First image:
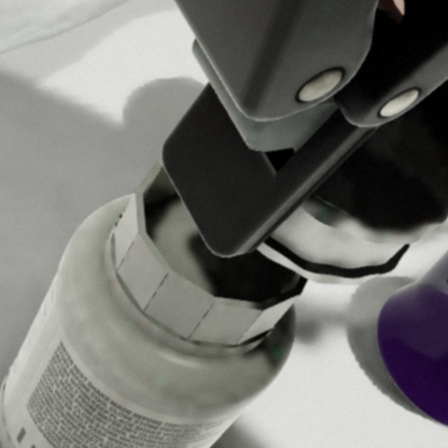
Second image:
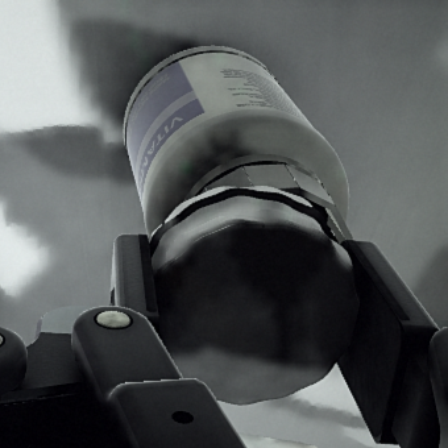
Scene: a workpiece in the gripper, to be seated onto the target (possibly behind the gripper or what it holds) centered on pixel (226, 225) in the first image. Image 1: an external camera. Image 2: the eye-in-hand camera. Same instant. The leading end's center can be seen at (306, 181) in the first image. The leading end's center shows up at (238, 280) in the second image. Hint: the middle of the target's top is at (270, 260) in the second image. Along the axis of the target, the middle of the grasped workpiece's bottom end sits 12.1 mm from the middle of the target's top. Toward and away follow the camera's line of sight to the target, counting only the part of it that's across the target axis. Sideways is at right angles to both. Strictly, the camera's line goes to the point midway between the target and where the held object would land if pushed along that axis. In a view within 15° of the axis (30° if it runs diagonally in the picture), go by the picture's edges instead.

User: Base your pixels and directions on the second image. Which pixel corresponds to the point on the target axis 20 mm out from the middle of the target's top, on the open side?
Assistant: (296, 312)
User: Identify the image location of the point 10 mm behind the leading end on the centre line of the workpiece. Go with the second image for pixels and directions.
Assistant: (247, 304)
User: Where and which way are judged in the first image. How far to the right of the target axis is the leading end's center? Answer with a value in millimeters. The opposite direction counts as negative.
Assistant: +7
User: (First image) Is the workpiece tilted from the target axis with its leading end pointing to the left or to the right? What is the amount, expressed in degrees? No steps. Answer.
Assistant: 5 deg left
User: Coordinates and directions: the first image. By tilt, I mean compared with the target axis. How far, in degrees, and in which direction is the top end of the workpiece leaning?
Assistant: 5° to the right
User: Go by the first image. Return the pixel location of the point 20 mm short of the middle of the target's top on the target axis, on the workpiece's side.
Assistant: (275, 152)
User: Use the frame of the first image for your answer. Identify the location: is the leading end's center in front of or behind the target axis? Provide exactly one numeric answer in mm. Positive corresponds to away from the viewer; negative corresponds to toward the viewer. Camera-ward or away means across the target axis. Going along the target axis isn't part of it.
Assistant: +7
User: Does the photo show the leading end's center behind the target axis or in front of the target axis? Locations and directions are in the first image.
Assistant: Behind
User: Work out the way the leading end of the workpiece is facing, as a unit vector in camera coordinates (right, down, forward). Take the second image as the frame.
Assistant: [0.06, -0.43, 0.90]
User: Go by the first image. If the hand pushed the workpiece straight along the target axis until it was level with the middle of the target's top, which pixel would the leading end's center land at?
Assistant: (275, 222)
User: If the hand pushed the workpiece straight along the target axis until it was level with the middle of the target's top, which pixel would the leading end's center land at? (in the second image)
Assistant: (226, 250)
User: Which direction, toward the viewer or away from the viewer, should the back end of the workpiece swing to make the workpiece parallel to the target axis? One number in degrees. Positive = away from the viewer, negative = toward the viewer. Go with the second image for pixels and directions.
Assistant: +5
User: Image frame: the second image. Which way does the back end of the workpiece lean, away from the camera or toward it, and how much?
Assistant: Toward the camera, 5 degrees.
